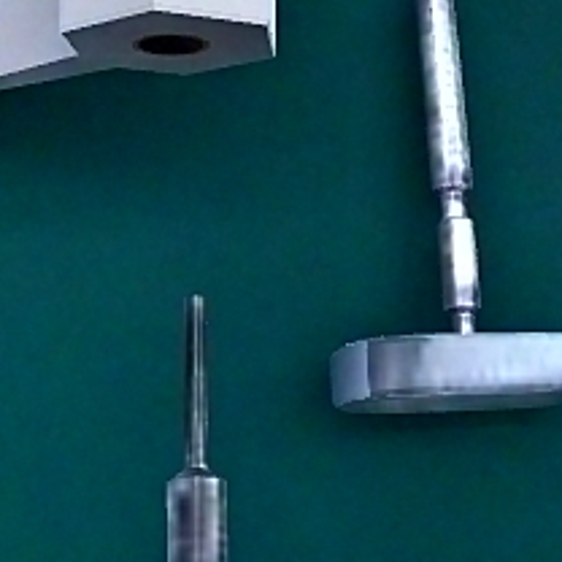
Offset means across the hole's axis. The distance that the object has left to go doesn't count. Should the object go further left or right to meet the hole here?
left
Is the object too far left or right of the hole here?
right
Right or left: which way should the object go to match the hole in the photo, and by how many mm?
Left, 2.5 mm
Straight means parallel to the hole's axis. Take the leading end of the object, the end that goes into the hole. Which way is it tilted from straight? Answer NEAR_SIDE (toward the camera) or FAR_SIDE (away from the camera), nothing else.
FAR_SIDE
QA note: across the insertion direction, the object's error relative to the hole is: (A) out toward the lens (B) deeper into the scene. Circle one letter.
B
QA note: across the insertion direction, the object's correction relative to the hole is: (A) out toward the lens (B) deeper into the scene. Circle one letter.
A
